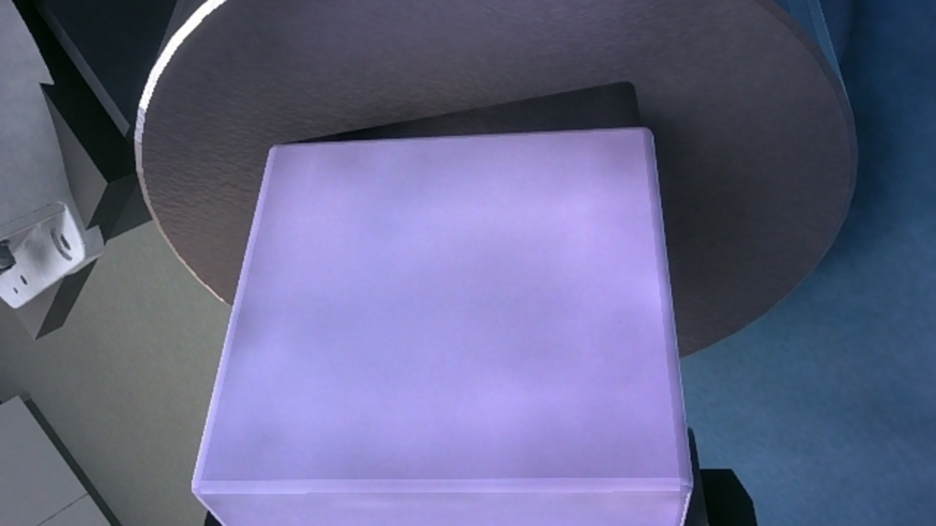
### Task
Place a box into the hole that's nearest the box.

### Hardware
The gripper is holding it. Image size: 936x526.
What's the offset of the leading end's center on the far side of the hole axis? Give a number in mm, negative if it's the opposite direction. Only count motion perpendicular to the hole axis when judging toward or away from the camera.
-4
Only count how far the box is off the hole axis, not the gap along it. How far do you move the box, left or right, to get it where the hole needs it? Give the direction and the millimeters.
2 mm right
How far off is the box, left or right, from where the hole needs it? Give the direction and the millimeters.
2 mm left
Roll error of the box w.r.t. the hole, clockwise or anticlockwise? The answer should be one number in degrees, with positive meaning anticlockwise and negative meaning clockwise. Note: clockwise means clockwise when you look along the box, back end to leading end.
-10
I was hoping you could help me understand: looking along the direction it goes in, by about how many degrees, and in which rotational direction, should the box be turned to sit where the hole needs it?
10° counterclockwise
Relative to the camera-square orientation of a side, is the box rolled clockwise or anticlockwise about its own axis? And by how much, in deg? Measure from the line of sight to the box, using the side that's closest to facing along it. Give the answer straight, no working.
7 degrees anticlockwise
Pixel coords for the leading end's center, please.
[474, 246]
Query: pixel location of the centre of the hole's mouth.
[490, 225]
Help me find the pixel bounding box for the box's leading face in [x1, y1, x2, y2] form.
[268, 122, 652, 335]
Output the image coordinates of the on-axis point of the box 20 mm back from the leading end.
[469, 357]
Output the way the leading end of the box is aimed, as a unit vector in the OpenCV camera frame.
[0.04, -0.80, 0.60]
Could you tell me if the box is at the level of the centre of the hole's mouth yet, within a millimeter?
no
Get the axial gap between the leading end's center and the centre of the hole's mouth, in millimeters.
7
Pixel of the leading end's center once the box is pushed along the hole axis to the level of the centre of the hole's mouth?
[475, 209]
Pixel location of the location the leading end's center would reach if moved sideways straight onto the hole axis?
[488, 261]
